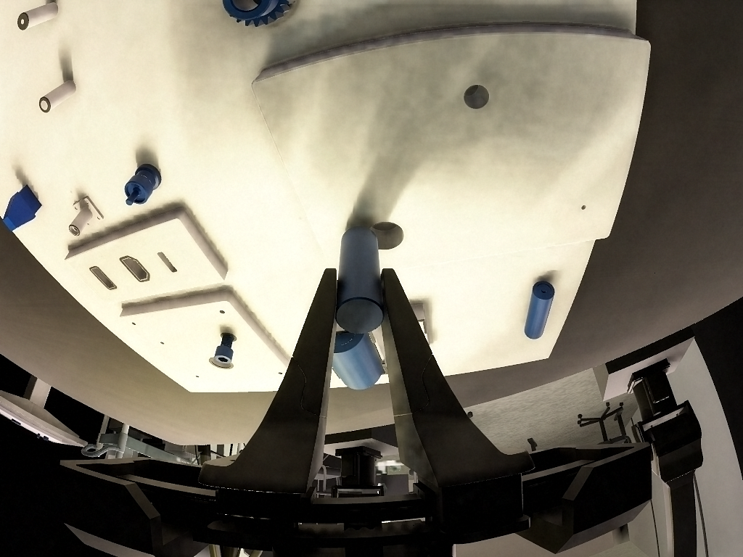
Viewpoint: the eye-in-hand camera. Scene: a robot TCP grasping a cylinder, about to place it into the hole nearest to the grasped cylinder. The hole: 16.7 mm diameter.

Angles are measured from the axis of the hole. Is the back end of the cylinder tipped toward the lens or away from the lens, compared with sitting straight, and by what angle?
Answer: Toward the lens, 13.3°
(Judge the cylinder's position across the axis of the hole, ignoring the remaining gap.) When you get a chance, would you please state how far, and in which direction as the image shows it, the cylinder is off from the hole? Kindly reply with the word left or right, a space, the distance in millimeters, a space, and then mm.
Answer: left 12 mm
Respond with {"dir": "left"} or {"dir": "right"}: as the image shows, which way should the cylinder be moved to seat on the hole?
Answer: {"dir": "right"}
